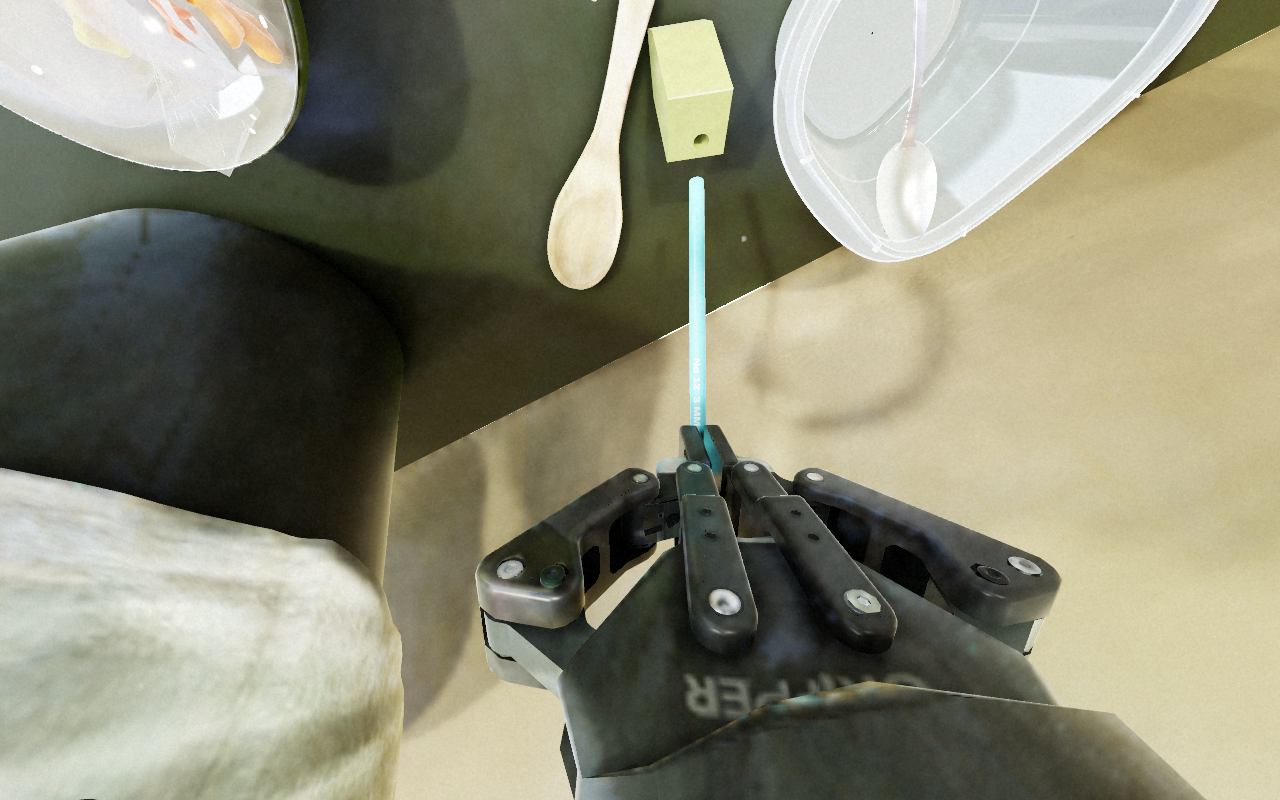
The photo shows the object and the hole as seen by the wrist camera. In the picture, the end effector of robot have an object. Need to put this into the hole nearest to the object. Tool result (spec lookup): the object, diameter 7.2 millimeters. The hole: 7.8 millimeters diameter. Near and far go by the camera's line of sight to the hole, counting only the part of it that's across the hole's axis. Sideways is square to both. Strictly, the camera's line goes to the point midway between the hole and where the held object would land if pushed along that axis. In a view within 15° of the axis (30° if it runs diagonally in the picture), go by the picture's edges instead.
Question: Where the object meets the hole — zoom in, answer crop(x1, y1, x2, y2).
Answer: crop(610, 90, 760, 240)
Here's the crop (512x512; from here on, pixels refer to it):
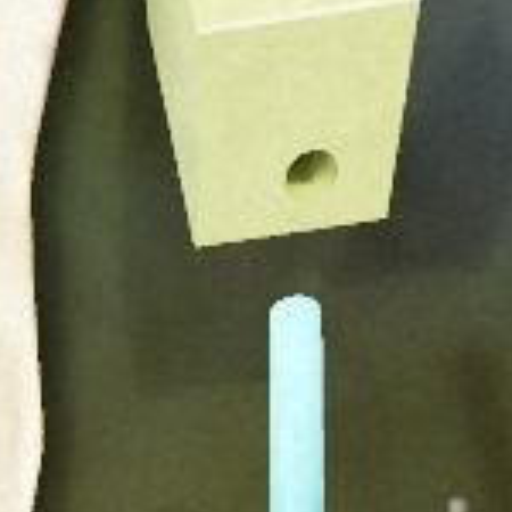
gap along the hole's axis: 24.2 mm
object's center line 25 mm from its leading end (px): [296, 476]
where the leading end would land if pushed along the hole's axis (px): [265, 187]
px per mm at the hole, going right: 7.3

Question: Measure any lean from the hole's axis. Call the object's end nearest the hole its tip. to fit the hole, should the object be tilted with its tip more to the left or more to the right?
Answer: left

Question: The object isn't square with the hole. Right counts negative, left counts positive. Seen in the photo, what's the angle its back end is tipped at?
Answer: 12°
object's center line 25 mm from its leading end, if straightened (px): [328, 447]
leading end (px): [295, 309]
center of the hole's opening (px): [311, 176]

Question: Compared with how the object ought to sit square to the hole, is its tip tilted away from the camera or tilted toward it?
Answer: Toward it

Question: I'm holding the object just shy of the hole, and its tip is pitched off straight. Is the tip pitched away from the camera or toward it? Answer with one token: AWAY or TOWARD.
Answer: TOWARD
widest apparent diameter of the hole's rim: 59 px
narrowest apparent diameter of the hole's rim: 46 px
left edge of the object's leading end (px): [269, 314]
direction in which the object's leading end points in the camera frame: [0.01, -0.99, 0.11]
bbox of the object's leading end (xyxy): [269, 291, 321, 326]
